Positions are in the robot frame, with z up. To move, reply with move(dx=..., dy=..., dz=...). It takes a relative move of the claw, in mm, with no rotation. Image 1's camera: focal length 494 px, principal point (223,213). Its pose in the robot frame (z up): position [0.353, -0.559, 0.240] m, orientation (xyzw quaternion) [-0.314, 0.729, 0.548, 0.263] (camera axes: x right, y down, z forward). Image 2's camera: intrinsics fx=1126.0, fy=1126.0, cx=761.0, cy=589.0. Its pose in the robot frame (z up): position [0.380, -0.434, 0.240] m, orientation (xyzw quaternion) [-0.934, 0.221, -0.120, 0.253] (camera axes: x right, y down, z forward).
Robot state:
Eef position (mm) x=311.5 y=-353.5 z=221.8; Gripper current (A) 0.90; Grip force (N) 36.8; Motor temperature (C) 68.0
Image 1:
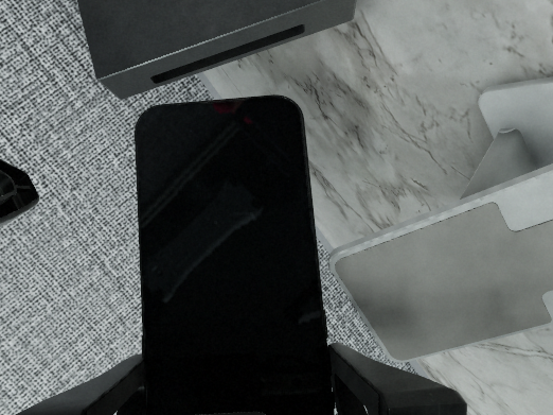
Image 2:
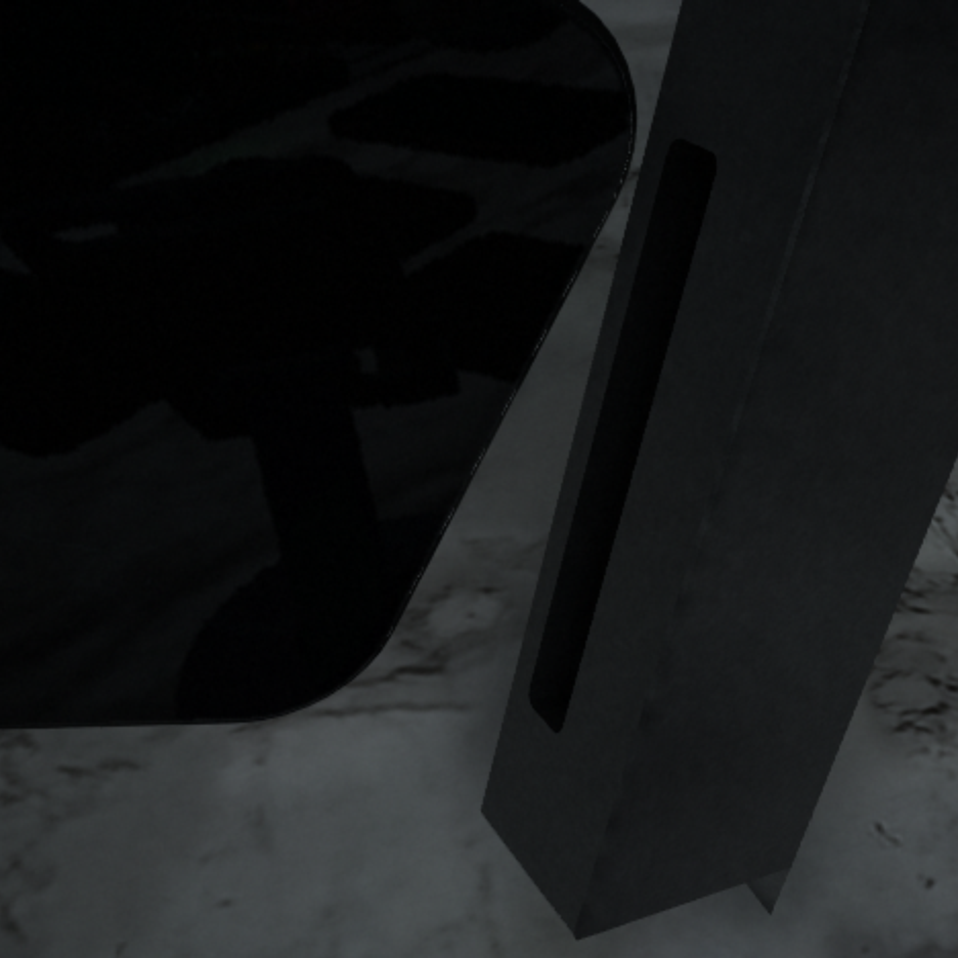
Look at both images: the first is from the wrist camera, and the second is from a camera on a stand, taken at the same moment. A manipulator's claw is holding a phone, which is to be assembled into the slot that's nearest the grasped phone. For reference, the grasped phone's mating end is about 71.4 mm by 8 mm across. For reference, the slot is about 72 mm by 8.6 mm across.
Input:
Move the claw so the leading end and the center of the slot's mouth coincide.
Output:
move(dx=15.1, dy=4.7, dz=-20.7)
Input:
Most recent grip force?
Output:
36.8 N
